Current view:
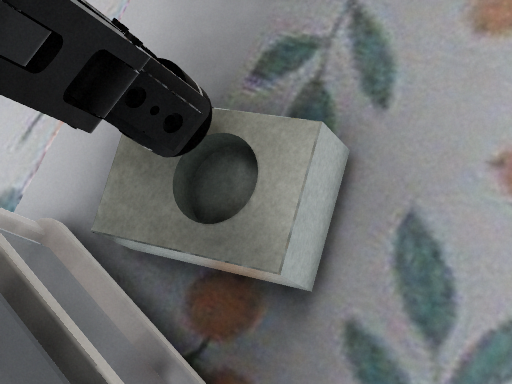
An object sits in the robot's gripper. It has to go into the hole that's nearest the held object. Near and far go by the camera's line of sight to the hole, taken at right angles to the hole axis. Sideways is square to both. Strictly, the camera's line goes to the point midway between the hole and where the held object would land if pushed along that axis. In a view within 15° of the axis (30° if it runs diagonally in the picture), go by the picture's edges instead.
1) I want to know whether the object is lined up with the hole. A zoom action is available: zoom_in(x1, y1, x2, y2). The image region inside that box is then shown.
zoom_in(70, 0, 360, 290)
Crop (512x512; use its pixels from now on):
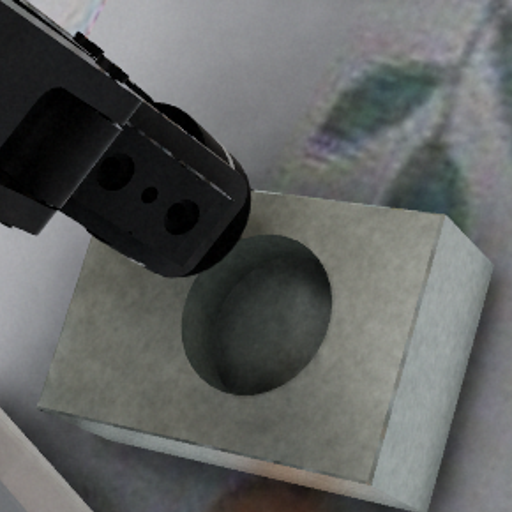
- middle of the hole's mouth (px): (255,313)
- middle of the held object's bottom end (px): (191,213)
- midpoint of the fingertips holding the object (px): (137,167)
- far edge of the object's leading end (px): (145,182)
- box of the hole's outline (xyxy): [181, 234, 331, 395]
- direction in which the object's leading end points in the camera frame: [0.40, 0.29, 0.87]
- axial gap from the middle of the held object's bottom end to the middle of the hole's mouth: 10.4 mm
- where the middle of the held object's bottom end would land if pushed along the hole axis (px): (217,232)
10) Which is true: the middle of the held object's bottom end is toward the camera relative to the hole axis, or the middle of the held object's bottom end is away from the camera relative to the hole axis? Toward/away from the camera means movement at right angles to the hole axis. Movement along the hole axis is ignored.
away
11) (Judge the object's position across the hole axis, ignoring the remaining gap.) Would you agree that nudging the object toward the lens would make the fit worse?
No
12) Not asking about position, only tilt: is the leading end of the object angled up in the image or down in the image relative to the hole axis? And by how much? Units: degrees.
0 degrees
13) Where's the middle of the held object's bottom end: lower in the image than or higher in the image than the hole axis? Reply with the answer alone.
higher
